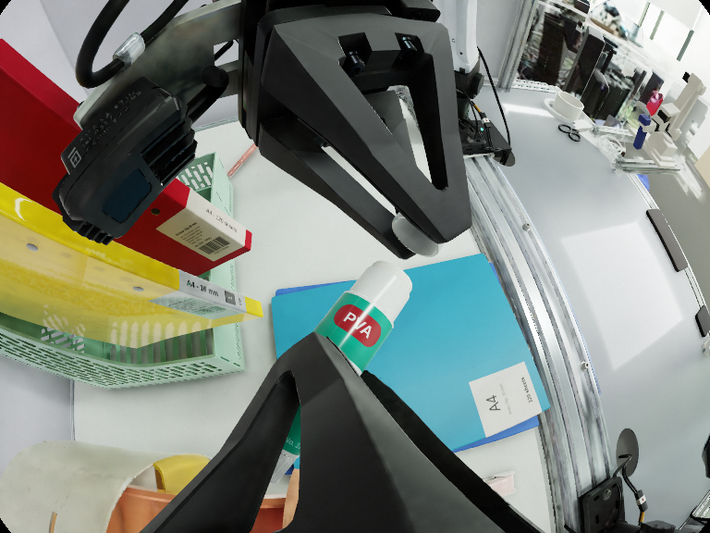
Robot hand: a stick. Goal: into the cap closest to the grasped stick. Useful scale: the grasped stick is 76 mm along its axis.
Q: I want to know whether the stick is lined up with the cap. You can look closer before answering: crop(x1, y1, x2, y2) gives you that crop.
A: crop(330, 200, 520, 390)
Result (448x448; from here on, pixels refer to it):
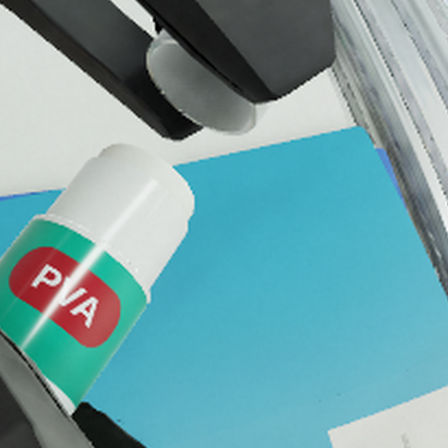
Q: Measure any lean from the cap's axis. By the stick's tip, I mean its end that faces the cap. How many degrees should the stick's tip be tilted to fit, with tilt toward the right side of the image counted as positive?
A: 2°
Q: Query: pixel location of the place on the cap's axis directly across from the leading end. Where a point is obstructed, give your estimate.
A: (142, 161)
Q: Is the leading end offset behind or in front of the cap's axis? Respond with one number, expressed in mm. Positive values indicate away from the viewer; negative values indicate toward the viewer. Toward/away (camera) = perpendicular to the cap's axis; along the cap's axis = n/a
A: 3.4
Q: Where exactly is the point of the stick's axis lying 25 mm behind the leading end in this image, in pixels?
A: (48, 318)
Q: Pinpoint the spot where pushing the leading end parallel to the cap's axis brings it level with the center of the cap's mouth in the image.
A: (205, 107)
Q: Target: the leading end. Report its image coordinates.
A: (149, 178)
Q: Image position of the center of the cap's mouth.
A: (200, 89)
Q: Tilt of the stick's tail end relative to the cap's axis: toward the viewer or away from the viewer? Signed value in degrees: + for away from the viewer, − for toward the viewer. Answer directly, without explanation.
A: -5
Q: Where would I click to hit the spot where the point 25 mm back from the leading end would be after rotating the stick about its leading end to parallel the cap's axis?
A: (39, 315)
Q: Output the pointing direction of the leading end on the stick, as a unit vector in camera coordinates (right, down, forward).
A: [0.57, -0.71, 0.40]
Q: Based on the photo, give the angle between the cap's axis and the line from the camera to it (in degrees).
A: 60 degrees
